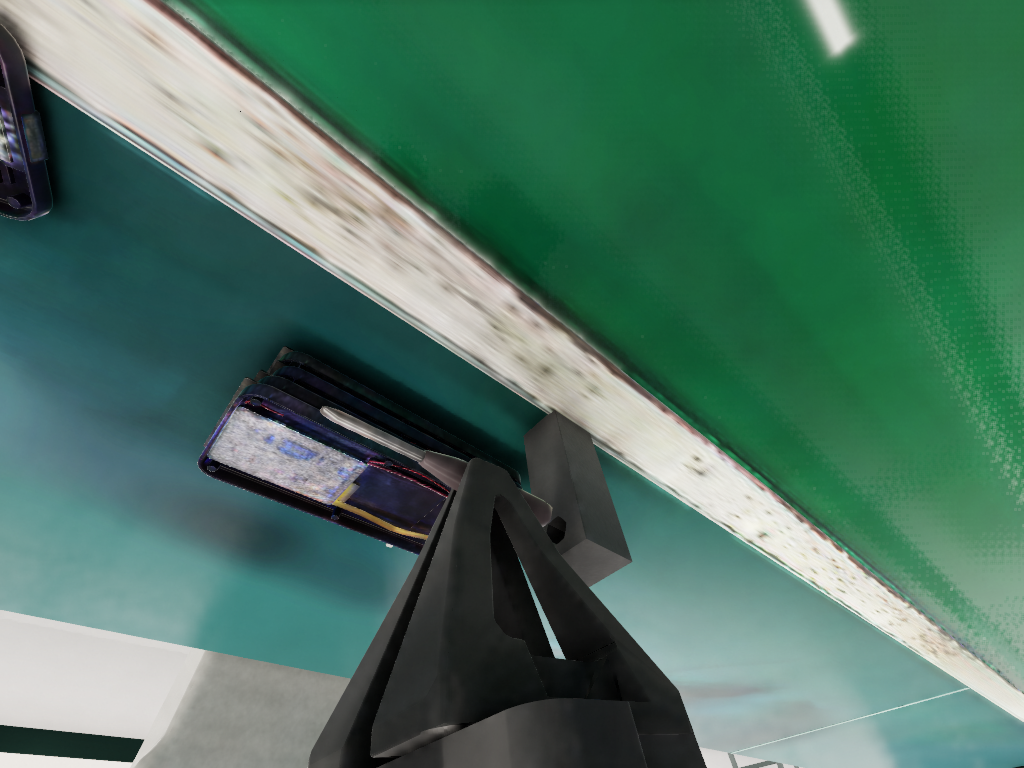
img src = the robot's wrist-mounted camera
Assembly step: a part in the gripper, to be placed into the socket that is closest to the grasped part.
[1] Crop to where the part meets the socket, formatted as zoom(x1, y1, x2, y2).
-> zoom(510, 470, 610, 570)
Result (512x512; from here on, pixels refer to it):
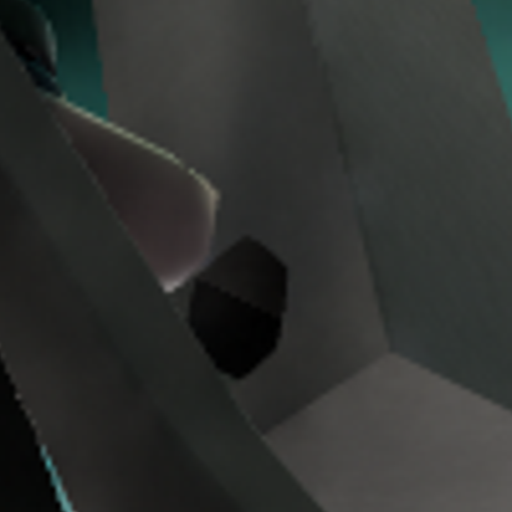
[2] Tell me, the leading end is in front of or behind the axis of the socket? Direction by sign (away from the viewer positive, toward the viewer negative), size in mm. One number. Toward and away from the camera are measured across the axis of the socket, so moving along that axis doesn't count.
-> -6.4
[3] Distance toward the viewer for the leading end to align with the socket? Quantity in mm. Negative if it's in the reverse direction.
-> -6.4
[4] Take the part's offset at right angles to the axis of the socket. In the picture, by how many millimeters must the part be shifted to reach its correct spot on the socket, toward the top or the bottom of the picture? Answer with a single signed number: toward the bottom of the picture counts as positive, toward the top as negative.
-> +3.3 mm
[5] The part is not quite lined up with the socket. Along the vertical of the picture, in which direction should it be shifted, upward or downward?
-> Downward
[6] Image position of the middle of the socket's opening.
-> (235, 311)
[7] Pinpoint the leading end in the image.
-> (184, 236)
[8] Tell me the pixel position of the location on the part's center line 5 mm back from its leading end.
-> (132, 211)
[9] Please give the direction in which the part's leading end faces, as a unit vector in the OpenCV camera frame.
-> [0.76, 0.49, 0.43]
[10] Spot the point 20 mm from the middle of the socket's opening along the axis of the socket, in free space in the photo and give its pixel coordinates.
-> (41, 218)
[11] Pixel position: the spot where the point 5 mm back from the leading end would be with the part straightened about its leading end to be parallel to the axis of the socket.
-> (133, 211)
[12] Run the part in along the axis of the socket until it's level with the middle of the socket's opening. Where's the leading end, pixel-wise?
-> (303, 295)
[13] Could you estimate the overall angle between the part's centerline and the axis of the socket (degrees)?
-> 1
